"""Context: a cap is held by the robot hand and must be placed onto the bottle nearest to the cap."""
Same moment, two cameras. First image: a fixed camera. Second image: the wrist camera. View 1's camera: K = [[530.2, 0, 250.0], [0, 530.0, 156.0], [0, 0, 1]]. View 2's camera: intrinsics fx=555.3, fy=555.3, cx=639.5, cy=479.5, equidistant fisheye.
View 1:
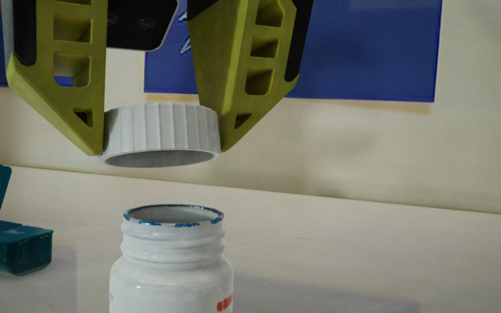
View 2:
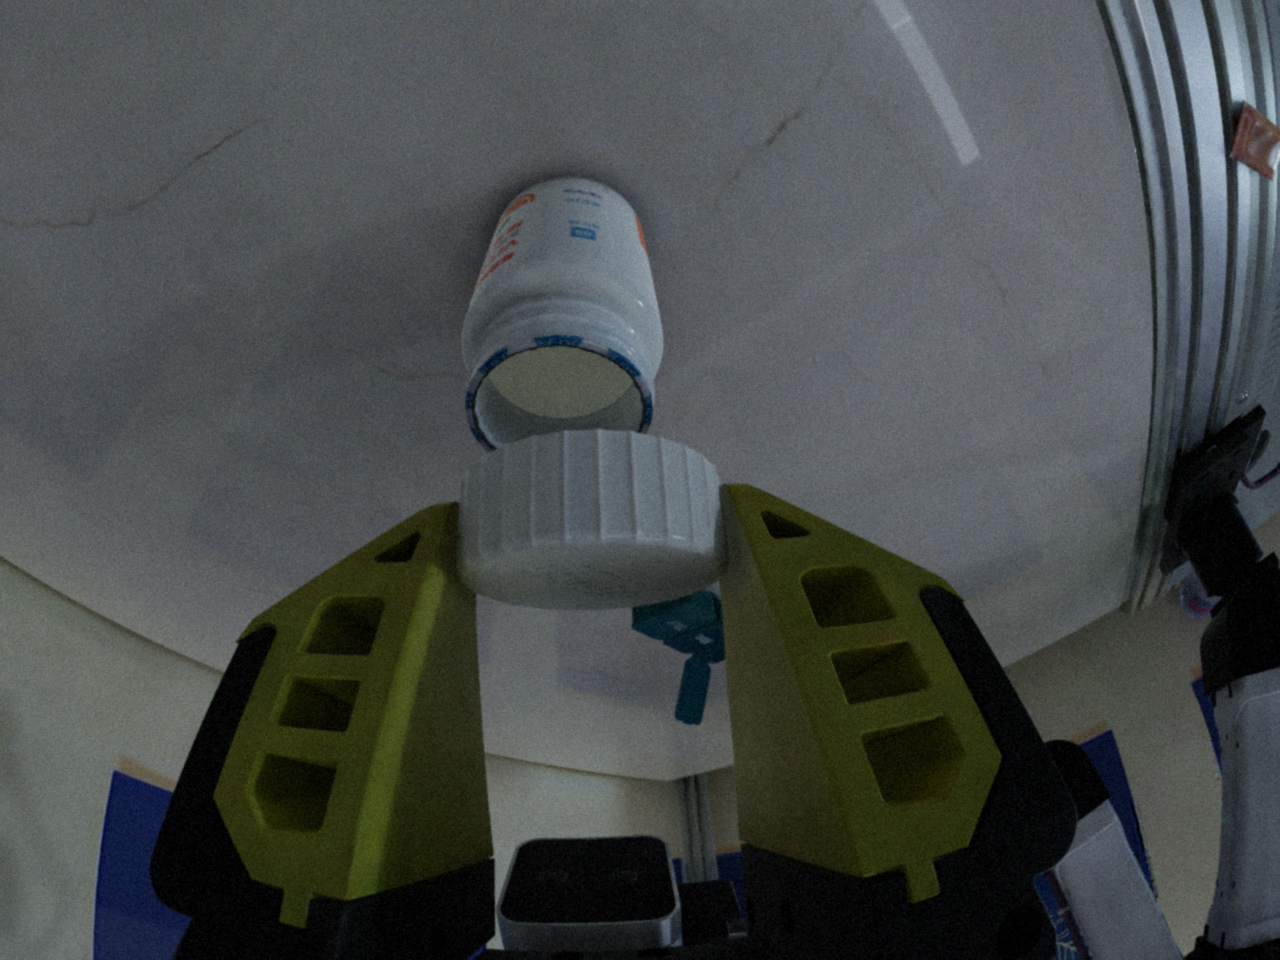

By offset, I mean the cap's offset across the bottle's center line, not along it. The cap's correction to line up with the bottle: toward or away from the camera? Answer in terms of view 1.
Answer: Away

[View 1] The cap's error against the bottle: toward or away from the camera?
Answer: Toward

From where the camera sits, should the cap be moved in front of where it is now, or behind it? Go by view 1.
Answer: behind

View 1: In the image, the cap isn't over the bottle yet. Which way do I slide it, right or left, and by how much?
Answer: Right, 5 mm

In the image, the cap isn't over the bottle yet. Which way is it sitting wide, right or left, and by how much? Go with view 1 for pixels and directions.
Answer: Left, 5 mm

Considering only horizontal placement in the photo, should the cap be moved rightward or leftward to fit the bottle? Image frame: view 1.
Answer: It should be moved rightward.

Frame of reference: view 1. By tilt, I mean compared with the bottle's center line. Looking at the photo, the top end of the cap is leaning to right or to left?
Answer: left

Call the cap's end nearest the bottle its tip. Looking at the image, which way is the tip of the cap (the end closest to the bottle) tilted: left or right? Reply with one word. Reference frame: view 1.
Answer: right

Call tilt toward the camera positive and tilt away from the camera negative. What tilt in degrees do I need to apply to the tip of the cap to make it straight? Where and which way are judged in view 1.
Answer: -15°

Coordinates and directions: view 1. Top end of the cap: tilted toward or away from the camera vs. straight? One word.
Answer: away
